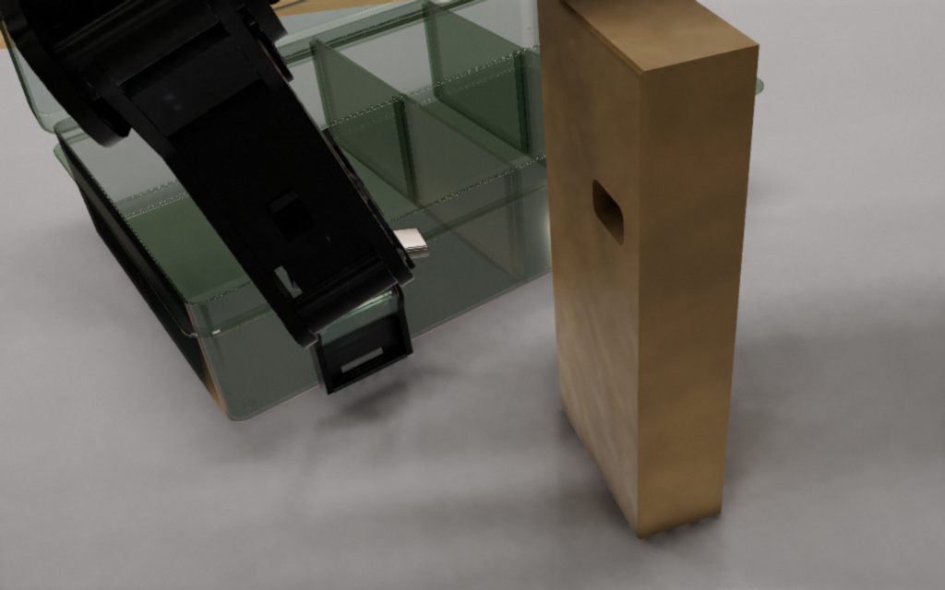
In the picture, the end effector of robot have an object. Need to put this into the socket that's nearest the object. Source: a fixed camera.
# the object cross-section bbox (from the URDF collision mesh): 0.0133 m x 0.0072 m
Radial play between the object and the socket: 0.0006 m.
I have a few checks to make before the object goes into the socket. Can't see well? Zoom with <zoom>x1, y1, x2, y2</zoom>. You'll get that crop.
<zoom>330, 20, 640, 330</zoom>
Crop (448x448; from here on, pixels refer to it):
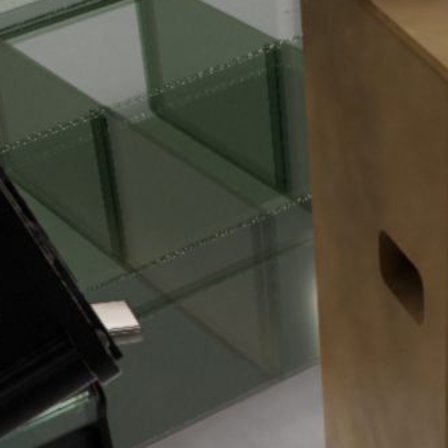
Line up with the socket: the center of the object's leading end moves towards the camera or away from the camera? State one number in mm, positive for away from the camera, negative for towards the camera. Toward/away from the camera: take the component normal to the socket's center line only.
-4.2
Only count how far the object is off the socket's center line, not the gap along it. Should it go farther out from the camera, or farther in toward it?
Farther in toward the camera, 4.2 mm.
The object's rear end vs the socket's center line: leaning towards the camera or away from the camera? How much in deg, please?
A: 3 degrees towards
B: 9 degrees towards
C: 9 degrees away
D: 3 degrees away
B
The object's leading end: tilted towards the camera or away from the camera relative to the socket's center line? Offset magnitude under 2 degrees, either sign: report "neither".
away
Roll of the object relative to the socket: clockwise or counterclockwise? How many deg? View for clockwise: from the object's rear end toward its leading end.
clockwise, 2 degrees
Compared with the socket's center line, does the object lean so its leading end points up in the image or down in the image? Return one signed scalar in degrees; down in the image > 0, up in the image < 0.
7
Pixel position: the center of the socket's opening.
(400, 276)
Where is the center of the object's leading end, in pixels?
(134, 319)
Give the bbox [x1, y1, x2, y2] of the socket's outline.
[378, 223, 423, 332]
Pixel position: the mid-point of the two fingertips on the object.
(31, 339)
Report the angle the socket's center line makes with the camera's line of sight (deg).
71 degrees
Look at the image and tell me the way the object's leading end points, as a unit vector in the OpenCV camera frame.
[0.93, -0.13, 0.34]
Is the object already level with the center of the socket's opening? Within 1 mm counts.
no
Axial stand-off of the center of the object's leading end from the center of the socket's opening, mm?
35.1 mm
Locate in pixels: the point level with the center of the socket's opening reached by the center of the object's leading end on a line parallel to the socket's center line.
(384, 256)
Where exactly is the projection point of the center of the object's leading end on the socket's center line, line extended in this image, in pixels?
(145, 342)
